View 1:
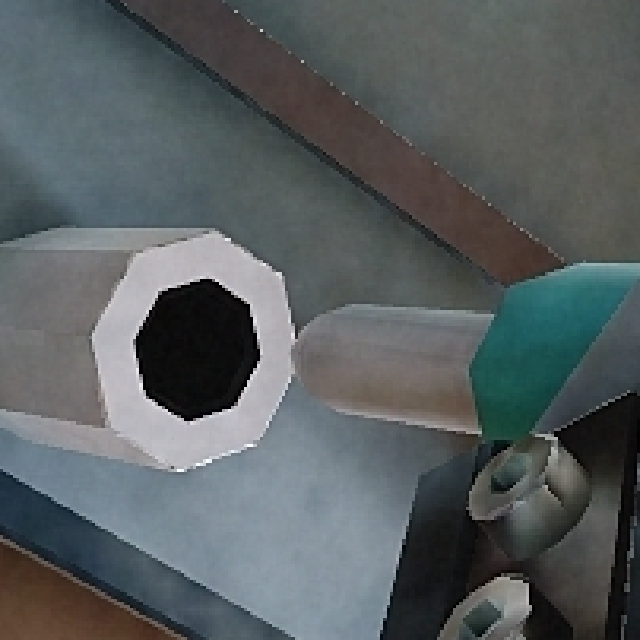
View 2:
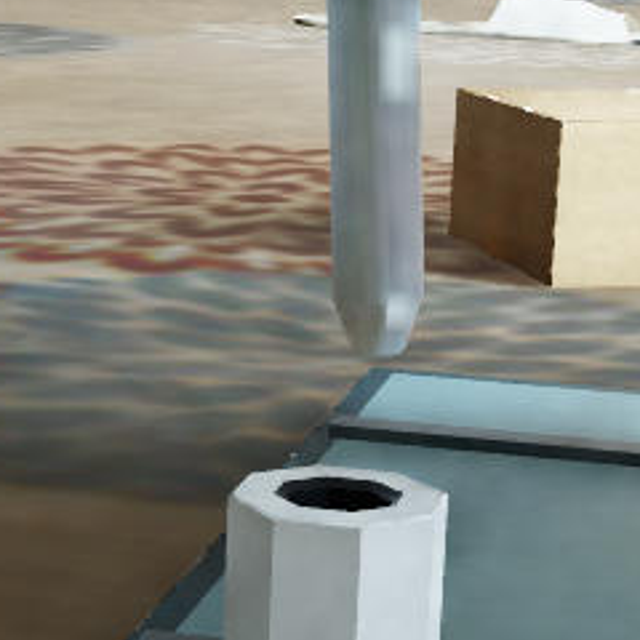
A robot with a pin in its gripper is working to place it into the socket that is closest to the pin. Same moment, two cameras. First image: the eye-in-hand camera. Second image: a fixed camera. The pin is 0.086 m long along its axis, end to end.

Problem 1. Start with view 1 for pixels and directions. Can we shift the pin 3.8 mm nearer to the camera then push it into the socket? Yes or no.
No. Tilt the pin's tail end 4° further from the camera, pivoting on its leading end. Then make that move, and guide it straight in.
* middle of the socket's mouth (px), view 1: (198, 349)
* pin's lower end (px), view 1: (315, 354)
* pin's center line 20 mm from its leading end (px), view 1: (426, 367)
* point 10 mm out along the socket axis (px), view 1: (250, 354)
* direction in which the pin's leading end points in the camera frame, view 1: [-0.55, 0.07, 0.83]
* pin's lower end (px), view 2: (379, 351)
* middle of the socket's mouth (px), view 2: (338, 493)
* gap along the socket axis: 15.3 mm
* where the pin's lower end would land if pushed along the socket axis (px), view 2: (372, 491)
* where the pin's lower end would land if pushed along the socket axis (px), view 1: (233, 346)
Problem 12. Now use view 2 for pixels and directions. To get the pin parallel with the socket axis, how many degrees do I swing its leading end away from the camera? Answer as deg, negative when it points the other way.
-1
